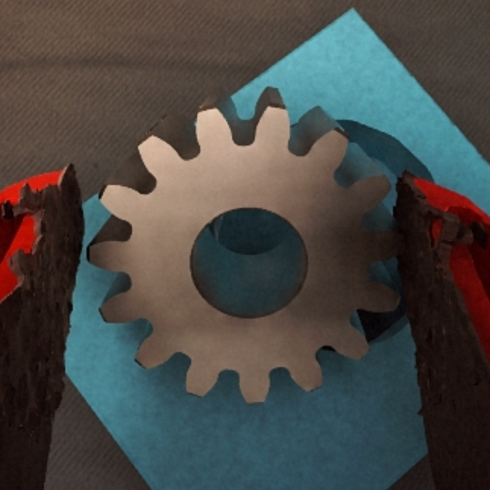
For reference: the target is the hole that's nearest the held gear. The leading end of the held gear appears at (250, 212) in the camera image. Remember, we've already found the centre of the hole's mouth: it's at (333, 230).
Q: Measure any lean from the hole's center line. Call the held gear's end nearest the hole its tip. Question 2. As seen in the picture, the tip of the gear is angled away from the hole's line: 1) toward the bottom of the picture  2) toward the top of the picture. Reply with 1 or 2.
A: 2
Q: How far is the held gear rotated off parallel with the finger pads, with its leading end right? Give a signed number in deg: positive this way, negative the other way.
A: 0
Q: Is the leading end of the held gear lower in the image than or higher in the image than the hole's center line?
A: higher
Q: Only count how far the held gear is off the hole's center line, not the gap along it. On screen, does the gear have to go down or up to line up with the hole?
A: Down
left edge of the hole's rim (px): (214, 229)
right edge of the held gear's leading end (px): (374, 214)
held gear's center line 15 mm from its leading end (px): (249, 239)
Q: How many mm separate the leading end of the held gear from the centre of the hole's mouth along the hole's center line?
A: Hard to tell when looking along the axis: about 4 to 17 mm. A look from the side would help.
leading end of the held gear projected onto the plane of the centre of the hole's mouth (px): (249, 225)
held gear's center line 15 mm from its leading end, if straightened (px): (250, 191)
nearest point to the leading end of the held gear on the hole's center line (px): (341, 219)
